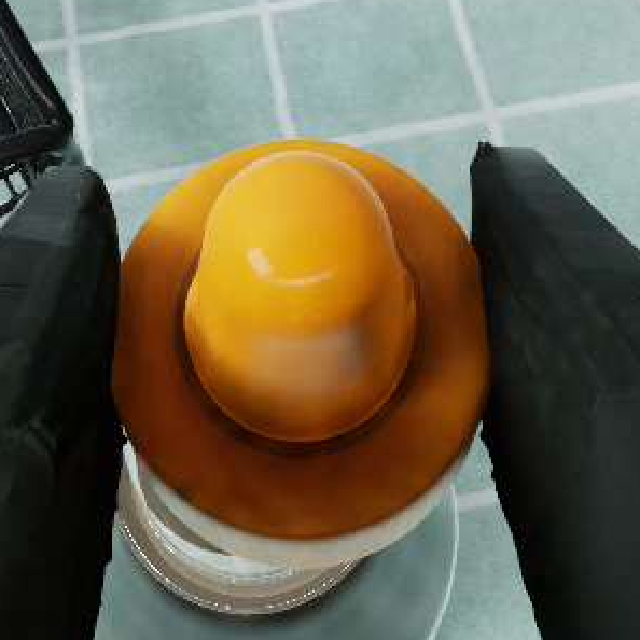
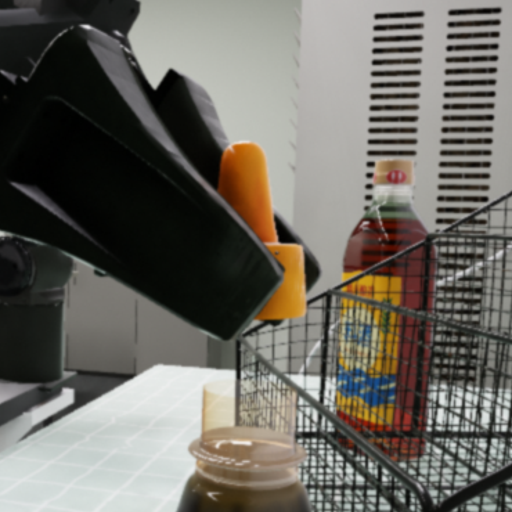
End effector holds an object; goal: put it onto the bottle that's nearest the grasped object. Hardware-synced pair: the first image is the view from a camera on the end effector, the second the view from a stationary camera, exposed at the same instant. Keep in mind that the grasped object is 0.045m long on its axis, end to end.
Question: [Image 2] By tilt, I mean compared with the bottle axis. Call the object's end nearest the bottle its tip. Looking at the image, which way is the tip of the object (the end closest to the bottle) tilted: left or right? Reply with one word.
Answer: right
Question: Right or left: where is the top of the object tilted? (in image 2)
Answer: left
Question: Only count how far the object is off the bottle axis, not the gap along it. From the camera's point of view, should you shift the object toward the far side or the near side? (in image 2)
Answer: The far side
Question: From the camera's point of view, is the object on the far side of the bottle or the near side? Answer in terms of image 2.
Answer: The near side
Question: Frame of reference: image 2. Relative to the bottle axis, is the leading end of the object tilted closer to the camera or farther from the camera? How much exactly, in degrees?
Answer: Closer, 1.5 degrees
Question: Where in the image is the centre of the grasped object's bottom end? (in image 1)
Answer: x=301, y=367
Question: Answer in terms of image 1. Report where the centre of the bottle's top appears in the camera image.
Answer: x=251, y=443
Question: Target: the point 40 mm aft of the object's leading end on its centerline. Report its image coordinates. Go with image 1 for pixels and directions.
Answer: x=298, y=243
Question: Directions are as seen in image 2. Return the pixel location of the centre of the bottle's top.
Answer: x=247, y=438
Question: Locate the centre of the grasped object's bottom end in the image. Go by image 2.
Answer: x=244, y=315
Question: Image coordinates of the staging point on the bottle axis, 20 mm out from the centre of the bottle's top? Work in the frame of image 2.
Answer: x=250, y=365
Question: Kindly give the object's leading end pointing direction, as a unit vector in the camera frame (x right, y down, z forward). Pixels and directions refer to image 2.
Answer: [0.01, 1.00, 0.06]
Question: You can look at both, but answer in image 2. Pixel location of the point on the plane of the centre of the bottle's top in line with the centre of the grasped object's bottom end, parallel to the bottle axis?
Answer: x=240, y=443
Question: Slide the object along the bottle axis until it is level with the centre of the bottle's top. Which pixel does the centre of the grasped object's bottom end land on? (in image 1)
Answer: x=300, y=444
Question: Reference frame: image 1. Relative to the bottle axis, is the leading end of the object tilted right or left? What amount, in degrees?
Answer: Right, 0.5 degrees
